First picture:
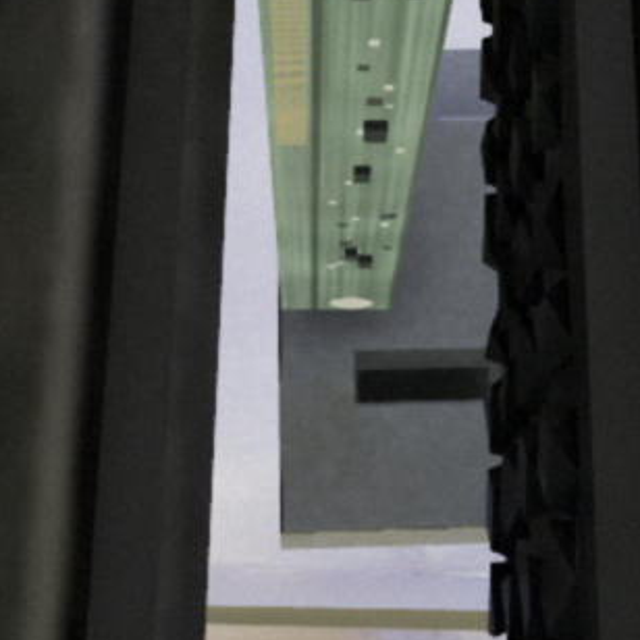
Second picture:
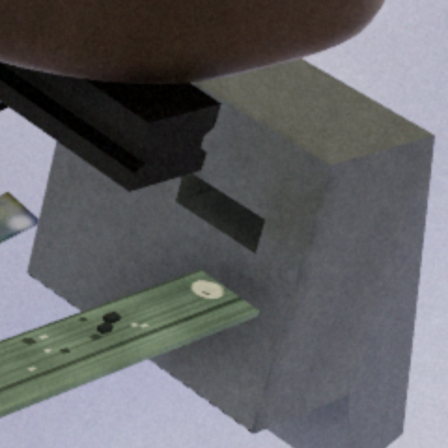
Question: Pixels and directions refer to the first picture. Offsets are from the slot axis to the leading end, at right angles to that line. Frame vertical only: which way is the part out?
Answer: Toward the top

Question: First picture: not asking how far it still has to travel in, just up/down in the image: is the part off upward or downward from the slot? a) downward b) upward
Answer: b

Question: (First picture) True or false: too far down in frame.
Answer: False

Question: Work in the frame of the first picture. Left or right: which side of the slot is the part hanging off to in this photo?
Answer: left

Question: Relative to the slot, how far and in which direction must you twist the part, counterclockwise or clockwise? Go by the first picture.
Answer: Twist it 2° counterclockwise.

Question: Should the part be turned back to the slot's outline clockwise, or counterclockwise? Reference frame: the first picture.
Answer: counterclockwise
